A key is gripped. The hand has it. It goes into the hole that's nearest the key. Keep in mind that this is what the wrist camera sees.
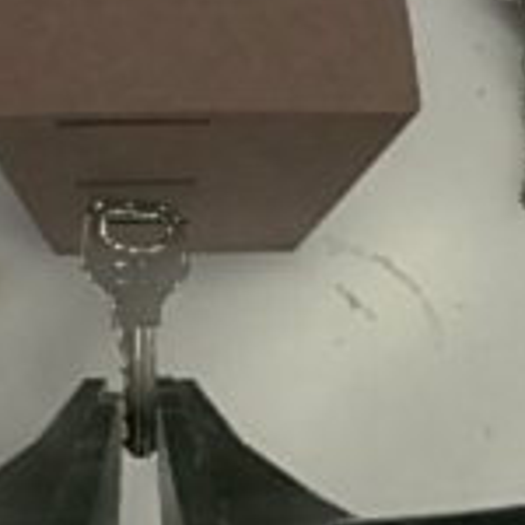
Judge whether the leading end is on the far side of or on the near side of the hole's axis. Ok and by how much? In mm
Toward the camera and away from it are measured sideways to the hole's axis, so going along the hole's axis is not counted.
Can't tell exactly from this view: probably between 9.0 mm to the near side and 2.0 mm to the far side. I'd look again from closer, or from another side.

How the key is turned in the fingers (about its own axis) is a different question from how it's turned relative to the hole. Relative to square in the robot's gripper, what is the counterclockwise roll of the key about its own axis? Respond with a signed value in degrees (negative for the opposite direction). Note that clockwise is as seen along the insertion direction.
-27

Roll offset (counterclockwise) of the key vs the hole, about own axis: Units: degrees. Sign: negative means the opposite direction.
-27
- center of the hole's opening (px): [134, 182]
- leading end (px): [135, 200]
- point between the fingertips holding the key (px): [137, 365]
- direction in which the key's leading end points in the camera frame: [-0.01, -0.99, 0.15]
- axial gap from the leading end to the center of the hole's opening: 3.9 mm
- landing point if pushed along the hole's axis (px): [135, 182]
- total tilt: 1°
